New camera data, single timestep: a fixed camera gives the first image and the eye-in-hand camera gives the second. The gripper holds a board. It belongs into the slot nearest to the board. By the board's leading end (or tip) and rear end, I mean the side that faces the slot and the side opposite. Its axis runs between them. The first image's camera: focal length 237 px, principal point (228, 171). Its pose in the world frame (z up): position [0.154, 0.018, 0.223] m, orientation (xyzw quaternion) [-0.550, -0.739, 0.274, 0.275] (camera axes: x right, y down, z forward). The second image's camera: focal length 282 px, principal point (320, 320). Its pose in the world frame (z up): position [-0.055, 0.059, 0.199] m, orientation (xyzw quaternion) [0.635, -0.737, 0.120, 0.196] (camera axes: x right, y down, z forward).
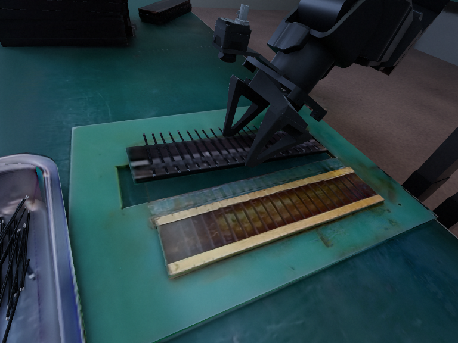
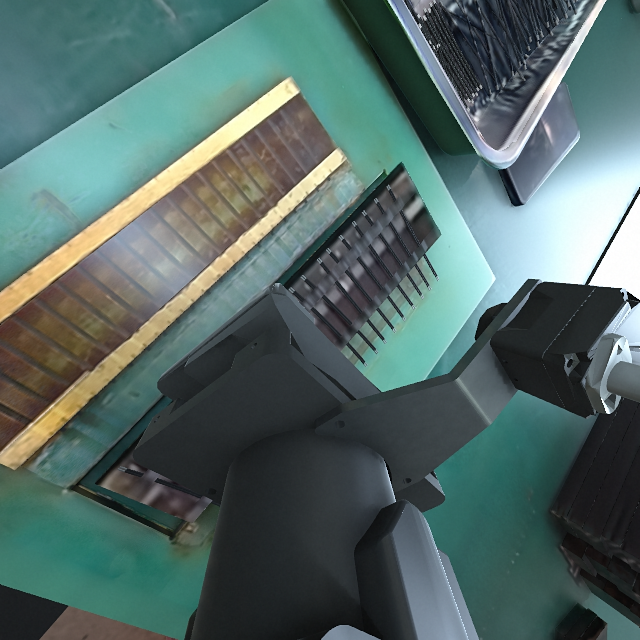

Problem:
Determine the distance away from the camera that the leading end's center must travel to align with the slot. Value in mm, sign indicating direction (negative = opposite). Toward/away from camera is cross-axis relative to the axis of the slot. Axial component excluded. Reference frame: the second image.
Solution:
+0.8

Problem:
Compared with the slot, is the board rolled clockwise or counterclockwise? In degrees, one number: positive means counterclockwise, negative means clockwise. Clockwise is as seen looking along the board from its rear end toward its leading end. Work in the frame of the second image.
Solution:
+2

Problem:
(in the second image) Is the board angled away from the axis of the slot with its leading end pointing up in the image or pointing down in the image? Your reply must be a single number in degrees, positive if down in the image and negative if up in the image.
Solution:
-7

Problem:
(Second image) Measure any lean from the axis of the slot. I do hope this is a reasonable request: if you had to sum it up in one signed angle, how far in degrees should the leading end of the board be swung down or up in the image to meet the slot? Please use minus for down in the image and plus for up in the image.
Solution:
-7°

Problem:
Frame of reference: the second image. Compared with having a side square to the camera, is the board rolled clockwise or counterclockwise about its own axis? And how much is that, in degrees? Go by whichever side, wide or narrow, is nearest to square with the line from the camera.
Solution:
clockwise, 10°
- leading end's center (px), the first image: (238, 151)
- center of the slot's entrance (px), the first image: (236, 161)
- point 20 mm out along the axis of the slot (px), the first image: (238, 150)
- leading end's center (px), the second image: (299, 334)
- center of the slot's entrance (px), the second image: (291, 331)
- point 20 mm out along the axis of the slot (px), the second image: (301, 334)
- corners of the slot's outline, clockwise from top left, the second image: (383, 170), (424, 235), (172, 538), (70, 489)
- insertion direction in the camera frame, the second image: [-0.44, -0.07, 0.89]
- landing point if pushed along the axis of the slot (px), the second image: (290, 331)
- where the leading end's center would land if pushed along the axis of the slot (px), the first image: (236, 161)
